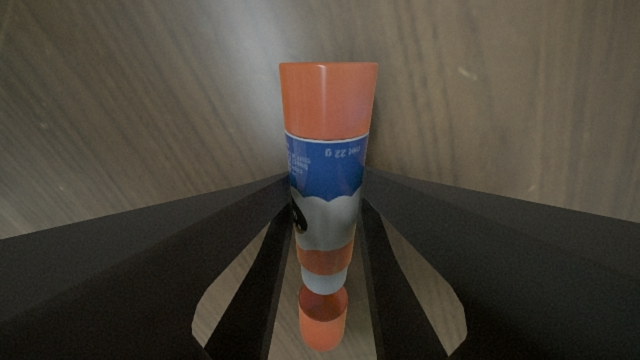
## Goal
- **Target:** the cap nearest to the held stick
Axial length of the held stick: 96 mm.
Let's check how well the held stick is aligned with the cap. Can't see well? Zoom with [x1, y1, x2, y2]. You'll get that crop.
[180, 70, 470, 360]
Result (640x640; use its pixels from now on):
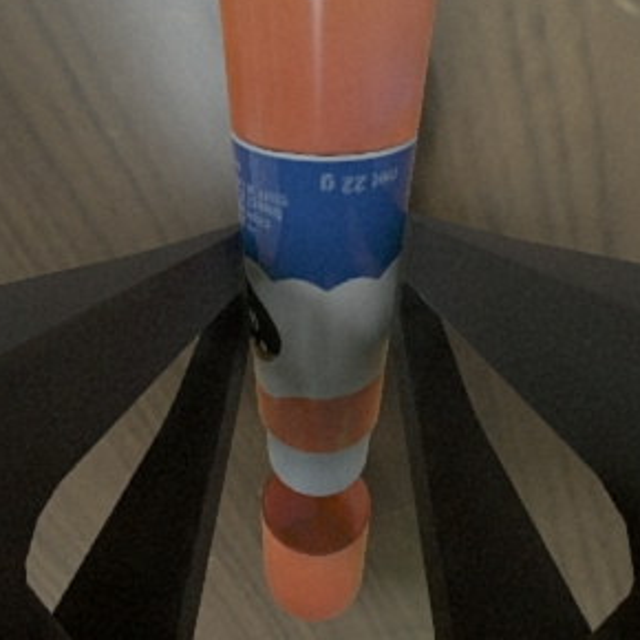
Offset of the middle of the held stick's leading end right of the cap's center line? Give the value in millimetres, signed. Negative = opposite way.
0.1
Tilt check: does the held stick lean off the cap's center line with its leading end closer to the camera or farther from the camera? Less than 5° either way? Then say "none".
Farther
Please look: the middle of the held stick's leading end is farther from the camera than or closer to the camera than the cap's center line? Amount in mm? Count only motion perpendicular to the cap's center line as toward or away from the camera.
3.4 mm farther
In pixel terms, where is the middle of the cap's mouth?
(315, 498)
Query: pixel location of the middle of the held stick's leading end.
(317, 444)
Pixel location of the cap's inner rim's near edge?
(313, 551)
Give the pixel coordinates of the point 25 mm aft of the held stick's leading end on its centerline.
(319, 375)
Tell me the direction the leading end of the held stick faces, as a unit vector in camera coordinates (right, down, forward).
[0.00, 0.85, 0.53]
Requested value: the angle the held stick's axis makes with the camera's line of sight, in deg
32
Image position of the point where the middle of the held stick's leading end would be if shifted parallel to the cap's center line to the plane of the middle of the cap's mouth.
(316, 485)
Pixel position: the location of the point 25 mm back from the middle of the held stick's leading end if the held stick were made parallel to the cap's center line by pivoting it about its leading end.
(320, 360)
